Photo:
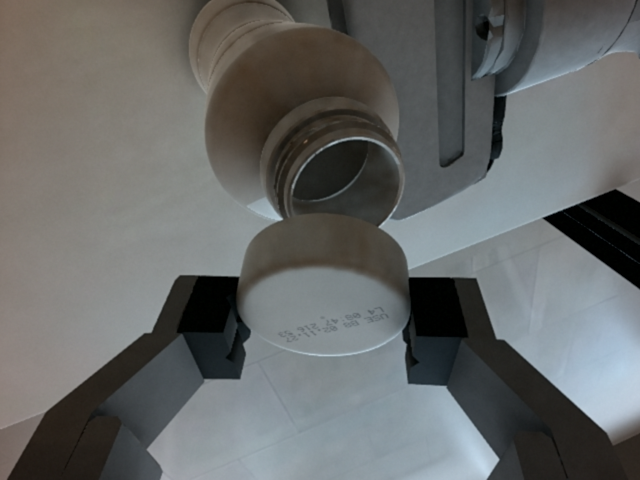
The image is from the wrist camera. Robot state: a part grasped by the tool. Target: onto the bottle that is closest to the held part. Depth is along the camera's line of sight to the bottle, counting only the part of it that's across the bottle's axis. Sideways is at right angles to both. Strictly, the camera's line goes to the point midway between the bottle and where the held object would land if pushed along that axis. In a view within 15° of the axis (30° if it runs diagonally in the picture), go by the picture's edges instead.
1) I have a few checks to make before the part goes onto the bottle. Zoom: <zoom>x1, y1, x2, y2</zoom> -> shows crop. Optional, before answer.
<zoom>100, 70, 490, 460</zoom>
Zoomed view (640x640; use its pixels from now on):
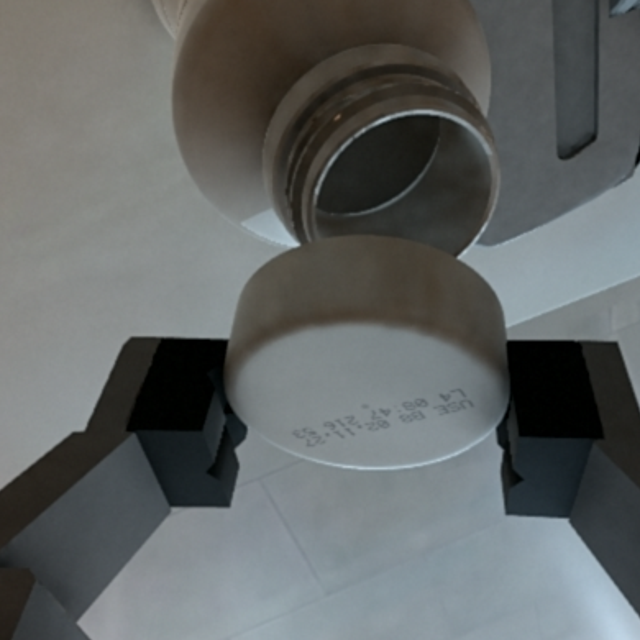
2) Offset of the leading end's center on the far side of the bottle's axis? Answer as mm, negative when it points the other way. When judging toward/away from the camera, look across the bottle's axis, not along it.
4.1
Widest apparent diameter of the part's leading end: 268 px
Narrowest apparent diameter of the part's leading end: 168 px
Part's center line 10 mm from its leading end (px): (366, 387)
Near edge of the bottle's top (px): (363, 120)
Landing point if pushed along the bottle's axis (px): (339, 268)
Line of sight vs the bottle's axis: 36°
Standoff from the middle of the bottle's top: 16.1 mm
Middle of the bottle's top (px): (407, 204)
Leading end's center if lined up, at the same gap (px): (446, 259)
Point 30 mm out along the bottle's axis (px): (491, 320)
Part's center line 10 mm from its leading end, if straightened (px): (392, 376)
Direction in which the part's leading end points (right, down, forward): [0.06, -0.73, 0.68]
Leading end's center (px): (369, 329)
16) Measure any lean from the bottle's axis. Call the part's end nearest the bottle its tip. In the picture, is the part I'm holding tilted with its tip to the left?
No
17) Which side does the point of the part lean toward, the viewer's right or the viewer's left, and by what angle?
The viewer's right, 23°
